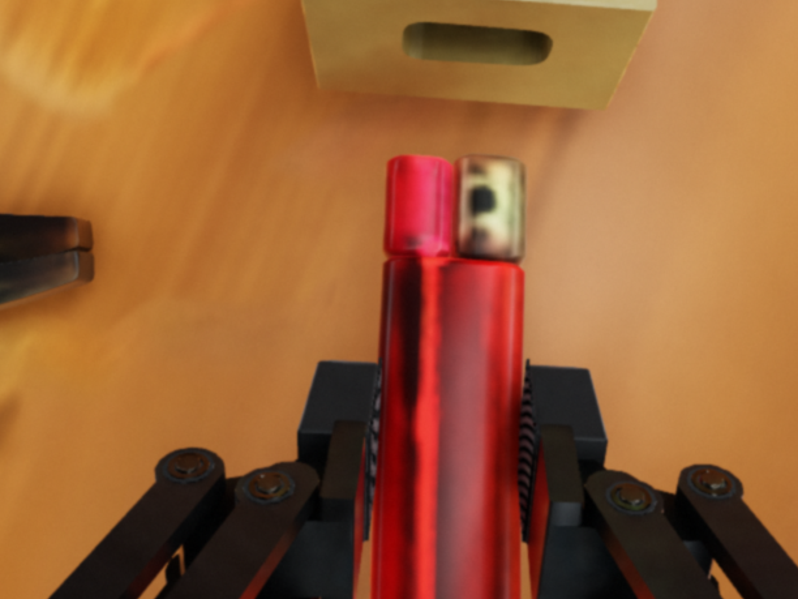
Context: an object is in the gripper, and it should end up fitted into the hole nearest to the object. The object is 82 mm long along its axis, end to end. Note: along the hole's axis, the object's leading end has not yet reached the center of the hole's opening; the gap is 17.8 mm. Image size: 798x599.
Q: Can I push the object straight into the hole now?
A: Not yet. Swing the object's tail end 4.9° toward the viewer, pivoting on its leading end. Shift the object 2 mm to the right and 2 mm toward the viewer. Then slide it straight in.
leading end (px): (456, 158)
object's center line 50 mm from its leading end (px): (445, 498)
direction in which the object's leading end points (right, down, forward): [0.03, -0.98, 0.18]
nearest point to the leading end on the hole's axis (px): (470, 154)
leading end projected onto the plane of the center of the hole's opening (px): (463, 51)
